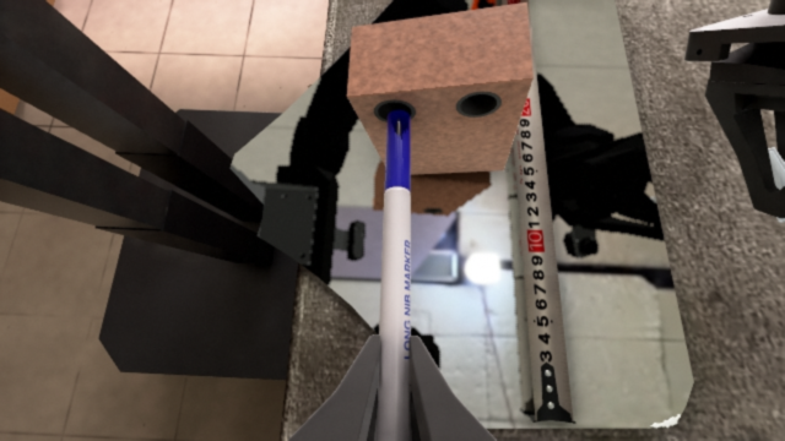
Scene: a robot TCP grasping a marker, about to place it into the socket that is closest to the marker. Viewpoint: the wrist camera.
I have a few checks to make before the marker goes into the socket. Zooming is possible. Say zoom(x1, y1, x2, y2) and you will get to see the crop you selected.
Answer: zoom(320, 50, 470, 200)
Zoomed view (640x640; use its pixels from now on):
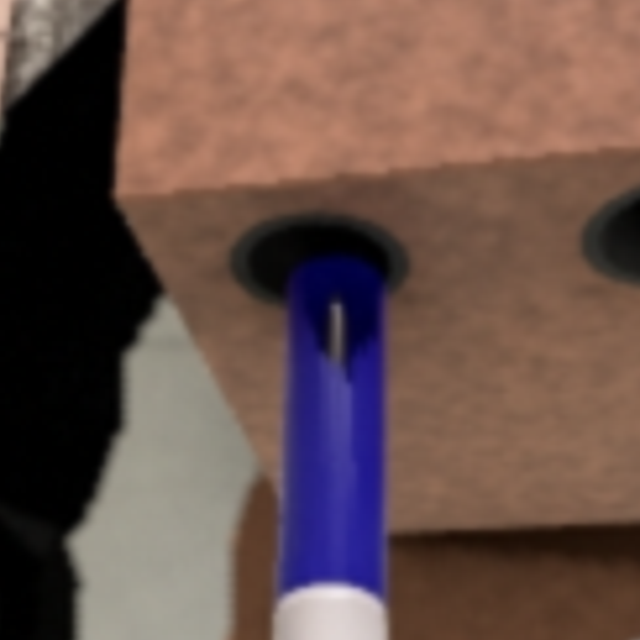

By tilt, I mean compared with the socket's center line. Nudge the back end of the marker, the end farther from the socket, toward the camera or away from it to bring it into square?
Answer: Away from it

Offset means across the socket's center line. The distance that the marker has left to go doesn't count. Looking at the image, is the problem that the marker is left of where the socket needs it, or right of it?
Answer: It's right of it.

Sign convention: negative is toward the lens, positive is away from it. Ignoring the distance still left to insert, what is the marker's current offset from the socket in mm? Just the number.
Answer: -2.1

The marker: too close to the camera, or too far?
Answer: Too close

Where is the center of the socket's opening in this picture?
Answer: (318, 266)

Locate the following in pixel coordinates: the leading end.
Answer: (336, 288)

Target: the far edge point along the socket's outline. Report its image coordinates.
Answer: (318, 305)

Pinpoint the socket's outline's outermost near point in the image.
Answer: (319, 222)

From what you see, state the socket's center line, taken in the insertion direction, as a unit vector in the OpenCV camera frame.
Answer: [0.03, -0.97, 0.24]

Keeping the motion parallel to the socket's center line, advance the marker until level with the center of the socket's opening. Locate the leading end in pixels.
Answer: (337, 255)

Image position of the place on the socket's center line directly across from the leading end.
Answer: (317, 299)
